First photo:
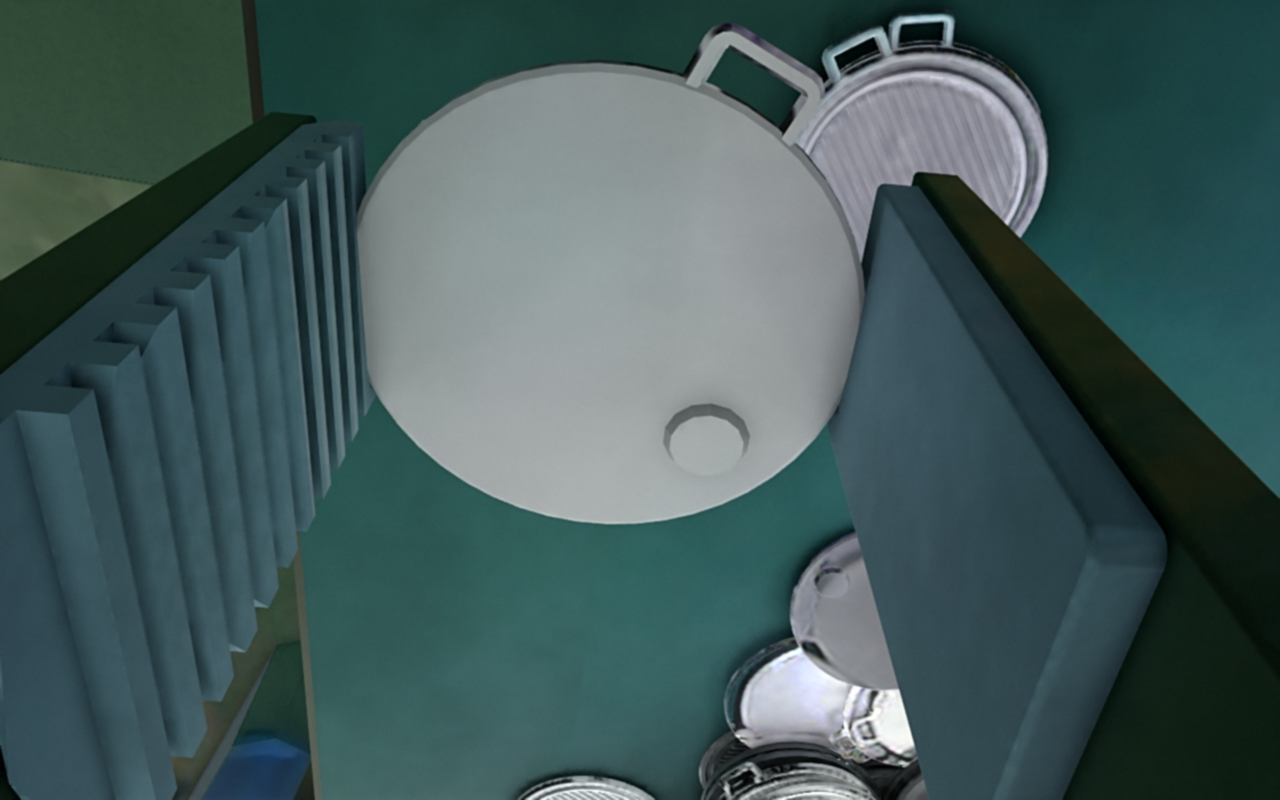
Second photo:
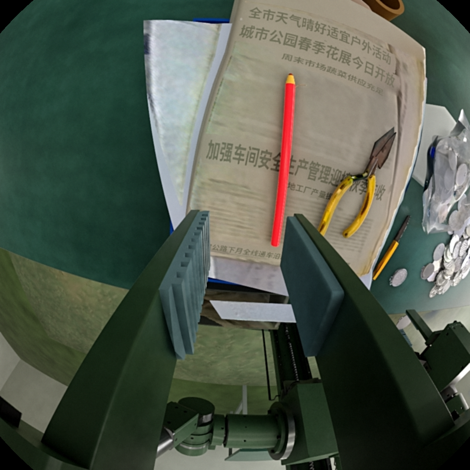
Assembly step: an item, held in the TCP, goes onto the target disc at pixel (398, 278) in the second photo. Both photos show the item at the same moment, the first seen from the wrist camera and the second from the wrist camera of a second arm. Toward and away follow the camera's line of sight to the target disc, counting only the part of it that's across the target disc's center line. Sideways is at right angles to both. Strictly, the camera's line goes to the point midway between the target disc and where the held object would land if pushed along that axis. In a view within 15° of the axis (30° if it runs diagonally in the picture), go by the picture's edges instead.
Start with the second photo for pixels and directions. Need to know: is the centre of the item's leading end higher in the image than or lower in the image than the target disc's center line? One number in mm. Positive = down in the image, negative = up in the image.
44
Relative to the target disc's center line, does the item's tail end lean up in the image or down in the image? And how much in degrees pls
down, 0.8°
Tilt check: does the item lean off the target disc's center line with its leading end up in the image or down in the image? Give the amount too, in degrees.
up, 0.8°
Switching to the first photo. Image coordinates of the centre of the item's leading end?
[617, 297]
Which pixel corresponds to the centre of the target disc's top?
[906, 172]
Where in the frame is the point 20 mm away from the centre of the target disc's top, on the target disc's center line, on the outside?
[933, 225]
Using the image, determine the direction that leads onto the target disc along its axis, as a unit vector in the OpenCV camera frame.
[0.04, -0.56, 0.83]
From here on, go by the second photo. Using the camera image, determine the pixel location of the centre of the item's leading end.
[404, 321]
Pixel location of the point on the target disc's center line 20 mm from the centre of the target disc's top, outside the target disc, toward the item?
[403, 284]
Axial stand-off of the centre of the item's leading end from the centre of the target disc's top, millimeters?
79 mm
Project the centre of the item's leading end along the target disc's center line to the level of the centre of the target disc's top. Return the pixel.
[385, 295]
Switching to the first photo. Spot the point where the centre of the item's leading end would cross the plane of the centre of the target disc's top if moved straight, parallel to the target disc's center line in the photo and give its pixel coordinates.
[647, 43]
